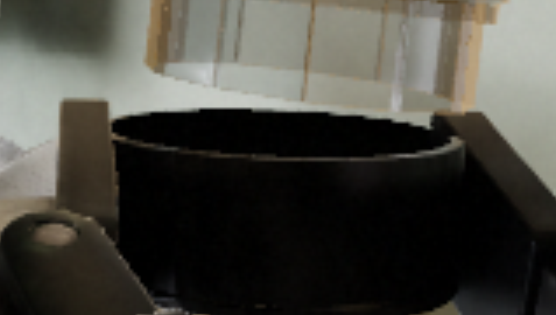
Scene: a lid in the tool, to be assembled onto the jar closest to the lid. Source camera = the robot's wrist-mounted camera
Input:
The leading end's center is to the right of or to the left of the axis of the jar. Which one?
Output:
Left

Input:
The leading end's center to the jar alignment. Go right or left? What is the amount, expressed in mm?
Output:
Right, 3 mm

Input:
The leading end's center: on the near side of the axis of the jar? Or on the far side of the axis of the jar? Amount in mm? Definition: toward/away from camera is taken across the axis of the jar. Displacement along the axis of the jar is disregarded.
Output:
Hard to tell from this view: somewhere between 3 mm to the near side and 18 mm to the far side. I'd look again from closer, or from another side.

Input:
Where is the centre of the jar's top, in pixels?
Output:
[304, 85]

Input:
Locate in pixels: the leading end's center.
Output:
[274, 130]

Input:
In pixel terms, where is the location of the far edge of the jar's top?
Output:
[304, 72]

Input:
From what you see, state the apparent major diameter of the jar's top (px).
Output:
330 px

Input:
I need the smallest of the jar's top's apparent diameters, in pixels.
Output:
30 px

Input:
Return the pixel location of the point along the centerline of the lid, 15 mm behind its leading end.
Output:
[272, 238]

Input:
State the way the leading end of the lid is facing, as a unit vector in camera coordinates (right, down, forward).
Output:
[0.01, -1.00, -0.01]

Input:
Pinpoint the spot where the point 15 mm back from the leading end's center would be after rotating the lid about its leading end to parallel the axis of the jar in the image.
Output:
[262, 237]

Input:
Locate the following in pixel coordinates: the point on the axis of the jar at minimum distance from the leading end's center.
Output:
[298, 136]

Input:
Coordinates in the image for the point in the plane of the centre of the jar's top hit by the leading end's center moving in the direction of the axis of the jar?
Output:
[280, 80]
